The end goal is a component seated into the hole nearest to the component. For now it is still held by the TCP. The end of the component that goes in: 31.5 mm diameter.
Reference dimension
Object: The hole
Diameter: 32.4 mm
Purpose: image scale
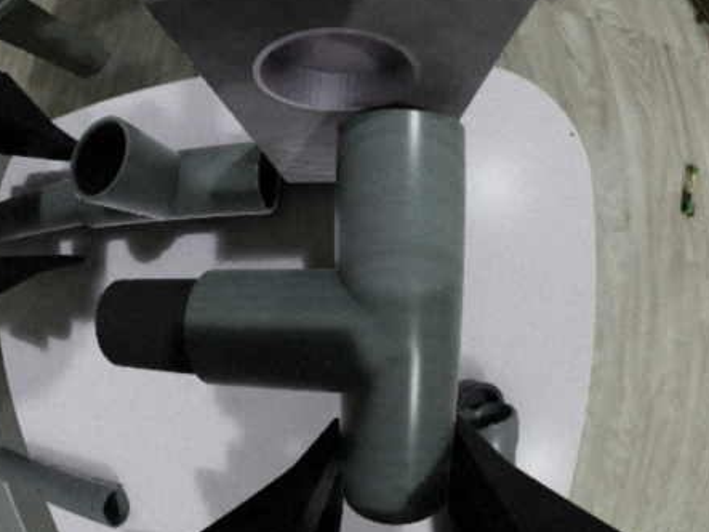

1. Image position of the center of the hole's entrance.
(336, 76)
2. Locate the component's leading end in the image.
(401, 128)
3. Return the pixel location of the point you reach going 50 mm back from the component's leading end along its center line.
(399, 327)
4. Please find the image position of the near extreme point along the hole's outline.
(329, 32)
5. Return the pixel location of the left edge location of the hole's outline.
(262, 81)
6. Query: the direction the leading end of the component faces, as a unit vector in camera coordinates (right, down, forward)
[0.01, -0.99, -0.17]
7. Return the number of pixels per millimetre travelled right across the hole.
4.7
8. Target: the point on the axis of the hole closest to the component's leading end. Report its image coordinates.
(335, 98)
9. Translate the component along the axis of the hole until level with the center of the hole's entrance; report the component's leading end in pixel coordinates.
(401, 108)
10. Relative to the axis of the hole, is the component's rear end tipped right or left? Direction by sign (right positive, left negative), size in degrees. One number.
0
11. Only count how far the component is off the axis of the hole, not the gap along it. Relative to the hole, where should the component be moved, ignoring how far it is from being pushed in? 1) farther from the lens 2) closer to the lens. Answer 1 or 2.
2
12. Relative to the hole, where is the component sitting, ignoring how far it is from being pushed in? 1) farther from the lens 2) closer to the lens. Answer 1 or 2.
1
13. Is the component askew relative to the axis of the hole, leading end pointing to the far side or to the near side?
Near side
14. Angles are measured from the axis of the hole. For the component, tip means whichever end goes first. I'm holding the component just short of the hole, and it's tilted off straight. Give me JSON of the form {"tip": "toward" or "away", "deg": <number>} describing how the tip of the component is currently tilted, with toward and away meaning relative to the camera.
{"tip": "toward", "deg": 7}
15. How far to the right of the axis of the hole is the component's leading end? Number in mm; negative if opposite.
15
